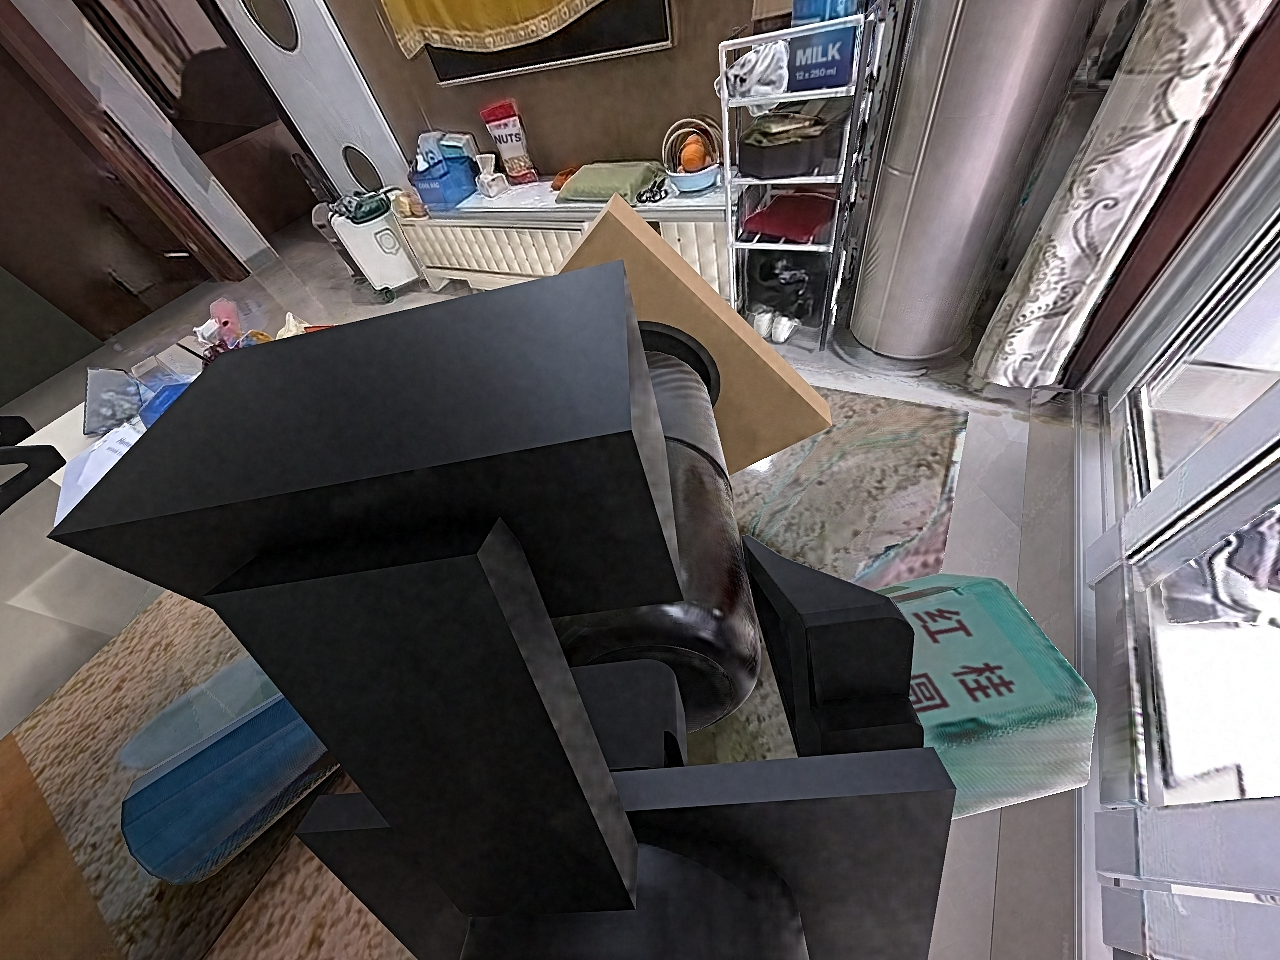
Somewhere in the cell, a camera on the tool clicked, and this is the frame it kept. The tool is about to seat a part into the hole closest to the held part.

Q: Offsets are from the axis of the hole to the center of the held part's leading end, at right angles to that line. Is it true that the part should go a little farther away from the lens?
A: Yes

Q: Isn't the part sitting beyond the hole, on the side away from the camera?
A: No

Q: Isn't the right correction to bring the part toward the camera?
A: No

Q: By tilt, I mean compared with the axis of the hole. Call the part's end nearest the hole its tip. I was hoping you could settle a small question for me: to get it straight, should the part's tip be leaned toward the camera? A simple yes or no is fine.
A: Yes

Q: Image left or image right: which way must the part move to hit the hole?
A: Image left

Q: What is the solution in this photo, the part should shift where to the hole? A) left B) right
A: A

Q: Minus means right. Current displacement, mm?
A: -3 mm

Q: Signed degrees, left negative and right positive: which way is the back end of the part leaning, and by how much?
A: +5°
